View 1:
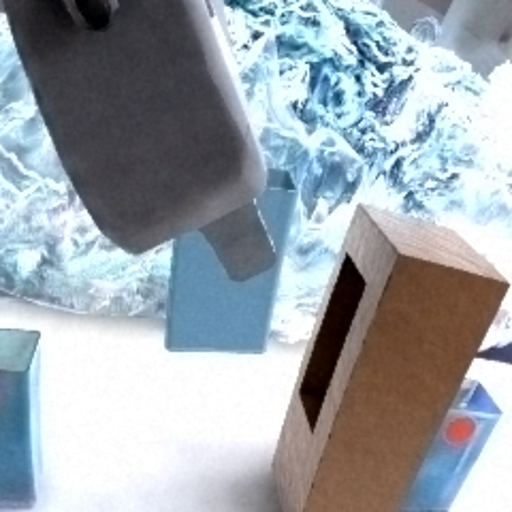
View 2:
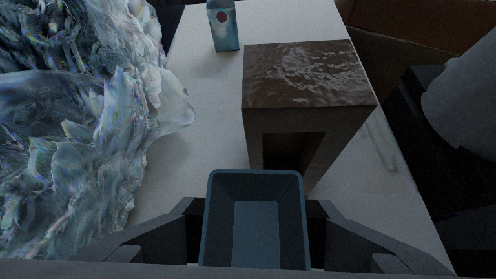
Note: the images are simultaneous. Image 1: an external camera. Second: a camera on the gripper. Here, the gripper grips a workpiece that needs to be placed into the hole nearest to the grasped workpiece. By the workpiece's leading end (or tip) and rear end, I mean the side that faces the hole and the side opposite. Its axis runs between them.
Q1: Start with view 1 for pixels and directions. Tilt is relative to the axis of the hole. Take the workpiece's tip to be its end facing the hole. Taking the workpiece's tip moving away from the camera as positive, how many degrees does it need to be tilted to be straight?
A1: 3°
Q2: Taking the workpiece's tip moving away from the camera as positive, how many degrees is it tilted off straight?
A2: -3°
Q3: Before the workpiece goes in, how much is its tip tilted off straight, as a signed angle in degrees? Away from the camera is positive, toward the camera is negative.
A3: -3°
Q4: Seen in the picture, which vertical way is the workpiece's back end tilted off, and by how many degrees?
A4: Down, 5°
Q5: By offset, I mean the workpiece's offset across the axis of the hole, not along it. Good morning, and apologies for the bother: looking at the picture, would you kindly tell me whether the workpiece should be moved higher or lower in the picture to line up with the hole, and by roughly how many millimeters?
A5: Lower, by 28.6 mm
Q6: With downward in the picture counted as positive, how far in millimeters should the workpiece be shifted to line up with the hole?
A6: +28.6 mm
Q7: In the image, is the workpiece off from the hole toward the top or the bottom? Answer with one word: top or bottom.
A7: top
